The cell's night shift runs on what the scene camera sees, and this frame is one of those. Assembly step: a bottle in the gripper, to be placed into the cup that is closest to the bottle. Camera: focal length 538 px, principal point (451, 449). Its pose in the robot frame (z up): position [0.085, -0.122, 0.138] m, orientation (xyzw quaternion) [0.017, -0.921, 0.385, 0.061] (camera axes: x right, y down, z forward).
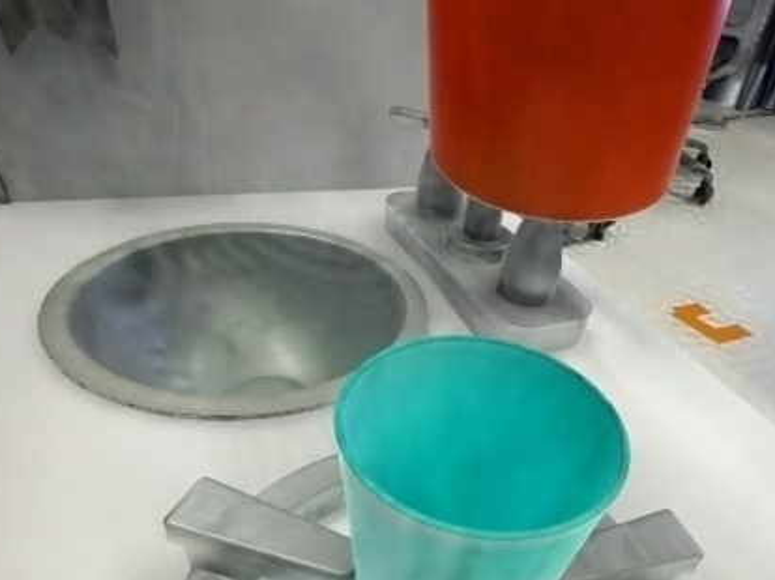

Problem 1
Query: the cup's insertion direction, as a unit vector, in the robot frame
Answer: [0.00, 0.00, -1.00]

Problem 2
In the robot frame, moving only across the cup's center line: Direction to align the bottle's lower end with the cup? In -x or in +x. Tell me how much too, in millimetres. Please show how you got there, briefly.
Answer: Move right ≈ -0.8 mm, along [-0.98, 0.21, 0.00]
Move away from the camera ≈ -19.6 mm, along [-0.21, -0.98, 0.00]
x: -0.8 × -0.98 + -19.6 × -0.21 = 4.9 mm
Final answer: 4.9 mm +x

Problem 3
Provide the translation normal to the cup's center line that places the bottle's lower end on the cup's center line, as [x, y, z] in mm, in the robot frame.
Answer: [4.9, 19.0, 0.0]

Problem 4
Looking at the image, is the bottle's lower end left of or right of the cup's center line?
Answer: right

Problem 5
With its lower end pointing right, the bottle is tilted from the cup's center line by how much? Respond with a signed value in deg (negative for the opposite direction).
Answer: 2

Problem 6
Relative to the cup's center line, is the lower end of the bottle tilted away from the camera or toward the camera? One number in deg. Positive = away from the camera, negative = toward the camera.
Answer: 7

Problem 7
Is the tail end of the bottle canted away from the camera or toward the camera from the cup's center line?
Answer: toward

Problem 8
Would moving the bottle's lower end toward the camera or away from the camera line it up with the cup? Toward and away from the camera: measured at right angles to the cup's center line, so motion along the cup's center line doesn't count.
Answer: toward

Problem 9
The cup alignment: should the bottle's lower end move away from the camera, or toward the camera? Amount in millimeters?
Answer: 19.6 mm toward

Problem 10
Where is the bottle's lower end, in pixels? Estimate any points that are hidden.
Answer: (547, 166)

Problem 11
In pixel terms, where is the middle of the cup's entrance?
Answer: (484, 417)

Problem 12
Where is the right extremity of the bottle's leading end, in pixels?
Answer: (667, 185)

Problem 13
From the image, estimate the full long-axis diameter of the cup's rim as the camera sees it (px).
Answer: 285

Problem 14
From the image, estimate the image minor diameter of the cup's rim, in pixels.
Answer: 186

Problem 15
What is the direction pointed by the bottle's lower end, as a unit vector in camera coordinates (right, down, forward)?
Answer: [-0.07, 0.63, 0.78]

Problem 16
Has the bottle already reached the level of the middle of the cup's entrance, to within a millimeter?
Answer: no

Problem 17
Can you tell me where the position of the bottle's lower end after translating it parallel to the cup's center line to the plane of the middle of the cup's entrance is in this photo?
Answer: (504, 353)

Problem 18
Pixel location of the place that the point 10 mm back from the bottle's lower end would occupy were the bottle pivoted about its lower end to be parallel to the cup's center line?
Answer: (566, 86)

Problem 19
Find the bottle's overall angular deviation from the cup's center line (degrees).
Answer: 7
